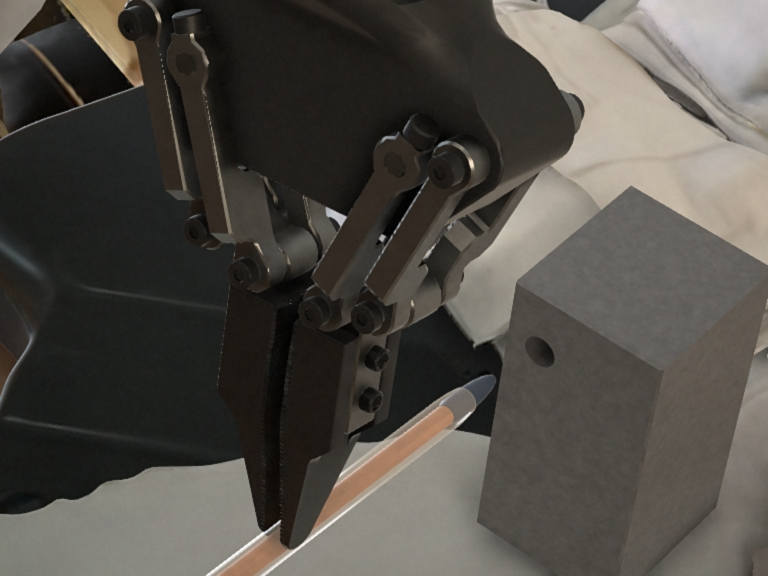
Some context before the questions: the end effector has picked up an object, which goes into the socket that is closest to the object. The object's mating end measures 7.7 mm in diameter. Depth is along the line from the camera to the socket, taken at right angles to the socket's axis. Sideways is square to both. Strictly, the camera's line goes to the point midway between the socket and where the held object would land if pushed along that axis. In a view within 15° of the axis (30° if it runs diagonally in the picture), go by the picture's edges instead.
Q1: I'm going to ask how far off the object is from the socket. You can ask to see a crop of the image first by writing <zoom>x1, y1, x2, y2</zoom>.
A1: <zoom>380, 250, 570, 440</zoom>
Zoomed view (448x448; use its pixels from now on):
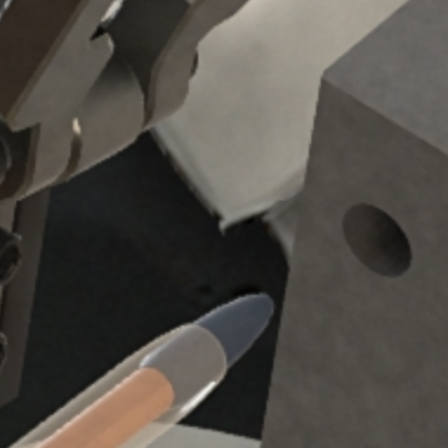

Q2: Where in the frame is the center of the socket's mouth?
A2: (376, 240)

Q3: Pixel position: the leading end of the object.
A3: (269, 300)

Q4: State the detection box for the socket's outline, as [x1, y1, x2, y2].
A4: [342, 203, 411, 277]

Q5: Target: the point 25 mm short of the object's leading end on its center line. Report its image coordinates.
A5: (113, 419)

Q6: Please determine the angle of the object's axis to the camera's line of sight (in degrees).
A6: 48.6 deg

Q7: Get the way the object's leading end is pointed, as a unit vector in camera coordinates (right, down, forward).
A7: [0.62, -0.44, 0.65]

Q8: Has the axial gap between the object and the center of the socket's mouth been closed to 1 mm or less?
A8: No

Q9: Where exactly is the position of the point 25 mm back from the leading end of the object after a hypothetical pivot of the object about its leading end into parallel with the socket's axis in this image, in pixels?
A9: (111, 436)

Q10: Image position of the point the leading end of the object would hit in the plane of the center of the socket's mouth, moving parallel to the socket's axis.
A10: (373, 210)

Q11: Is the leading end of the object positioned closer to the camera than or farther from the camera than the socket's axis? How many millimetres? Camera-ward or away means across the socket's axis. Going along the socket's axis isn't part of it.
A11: Closer, 3 mm

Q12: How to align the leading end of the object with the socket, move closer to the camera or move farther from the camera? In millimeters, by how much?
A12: Farther, 3 mm

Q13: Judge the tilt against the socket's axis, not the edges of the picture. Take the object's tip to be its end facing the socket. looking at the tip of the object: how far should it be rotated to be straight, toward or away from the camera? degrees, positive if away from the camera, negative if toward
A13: -4.2°

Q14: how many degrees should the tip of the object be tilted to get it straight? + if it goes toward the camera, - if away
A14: +4.2°

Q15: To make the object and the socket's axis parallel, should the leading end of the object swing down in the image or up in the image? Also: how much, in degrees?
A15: Up, 2.4 deg

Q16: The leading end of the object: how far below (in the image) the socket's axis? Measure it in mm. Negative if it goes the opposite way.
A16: -2
